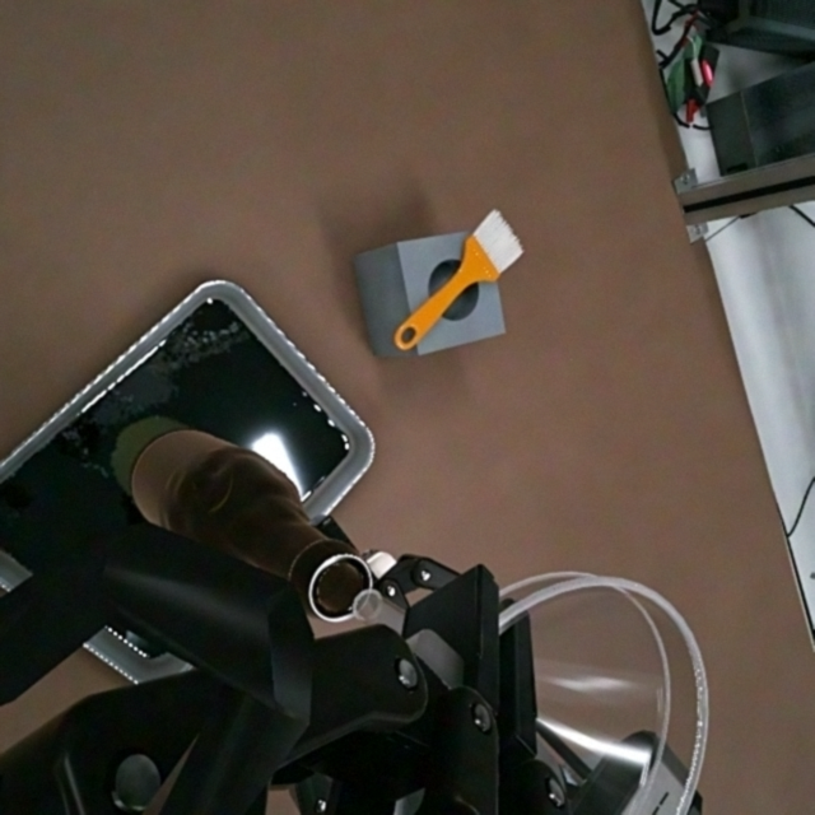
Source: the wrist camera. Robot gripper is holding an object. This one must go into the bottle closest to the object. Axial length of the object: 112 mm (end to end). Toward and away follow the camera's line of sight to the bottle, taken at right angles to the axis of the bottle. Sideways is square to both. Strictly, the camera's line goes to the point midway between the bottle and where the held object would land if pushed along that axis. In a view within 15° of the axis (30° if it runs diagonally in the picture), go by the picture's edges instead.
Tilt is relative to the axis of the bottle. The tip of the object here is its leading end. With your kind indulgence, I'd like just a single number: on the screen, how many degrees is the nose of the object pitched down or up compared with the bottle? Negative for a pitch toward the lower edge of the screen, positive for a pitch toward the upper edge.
+4°
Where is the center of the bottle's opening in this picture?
(341, 588)
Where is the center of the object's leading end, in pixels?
(366, 604)
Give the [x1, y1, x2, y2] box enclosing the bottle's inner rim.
[317, 563, 363, 612]
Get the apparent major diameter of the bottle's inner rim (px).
51 px
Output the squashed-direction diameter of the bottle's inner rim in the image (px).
43 px
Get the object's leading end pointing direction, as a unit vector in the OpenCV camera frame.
[-0.47, -0.12, 0.87]
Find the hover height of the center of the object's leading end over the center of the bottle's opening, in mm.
22 mm
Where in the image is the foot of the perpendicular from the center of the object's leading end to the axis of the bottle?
(365, 605)
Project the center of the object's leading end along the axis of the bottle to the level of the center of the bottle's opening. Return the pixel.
(342, 587)
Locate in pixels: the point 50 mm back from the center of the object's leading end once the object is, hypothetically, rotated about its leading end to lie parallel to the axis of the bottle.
(438, 654)
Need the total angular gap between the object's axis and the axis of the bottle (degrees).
4 degrees
